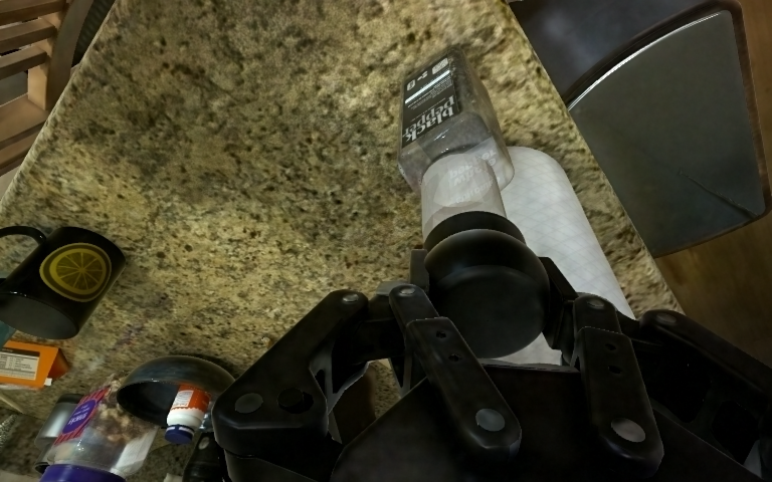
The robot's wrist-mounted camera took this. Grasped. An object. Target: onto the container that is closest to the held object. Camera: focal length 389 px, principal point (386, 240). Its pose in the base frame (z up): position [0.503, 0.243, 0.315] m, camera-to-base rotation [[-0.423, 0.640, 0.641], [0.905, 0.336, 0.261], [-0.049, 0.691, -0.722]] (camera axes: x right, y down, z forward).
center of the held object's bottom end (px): (473, 256)
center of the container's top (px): (465, 234)
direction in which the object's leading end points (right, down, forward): [0.09, -0.52, 0.85]
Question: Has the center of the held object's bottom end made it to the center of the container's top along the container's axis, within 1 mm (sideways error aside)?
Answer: no
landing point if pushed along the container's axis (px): (469, 234)
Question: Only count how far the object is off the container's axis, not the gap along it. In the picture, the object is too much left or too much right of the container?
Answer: Too much right
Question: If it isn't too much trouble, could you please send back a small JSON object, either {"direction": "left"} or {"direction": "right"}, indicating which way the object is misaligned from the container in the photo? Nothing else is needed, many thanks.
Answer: {"direction": "right"}
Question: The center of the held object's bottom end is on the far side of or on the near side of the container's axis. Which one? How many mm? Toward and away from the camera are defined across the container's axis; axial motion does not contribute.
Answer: 0.6 mm to the far side
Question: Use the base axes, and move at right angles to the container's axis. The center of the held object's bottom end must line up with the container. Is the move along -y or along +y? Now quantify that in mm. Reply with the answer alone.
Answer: 2.0 mm -y
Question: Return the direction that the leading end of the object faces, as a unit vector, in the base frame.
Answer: [0.17, 0.13, -0.98]
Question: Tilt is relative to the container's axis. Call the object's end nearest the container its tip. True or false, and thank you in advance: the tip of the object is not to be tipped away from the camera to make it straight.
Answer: True
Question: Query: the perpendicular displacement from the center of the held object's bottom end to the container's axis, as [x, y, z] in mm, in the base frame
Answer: [0.9, -2.0, 0.0]
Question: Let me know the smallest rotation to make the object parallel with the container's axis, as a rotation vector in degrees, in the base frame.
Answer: [-7, 10, 0]
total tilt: 12.3°
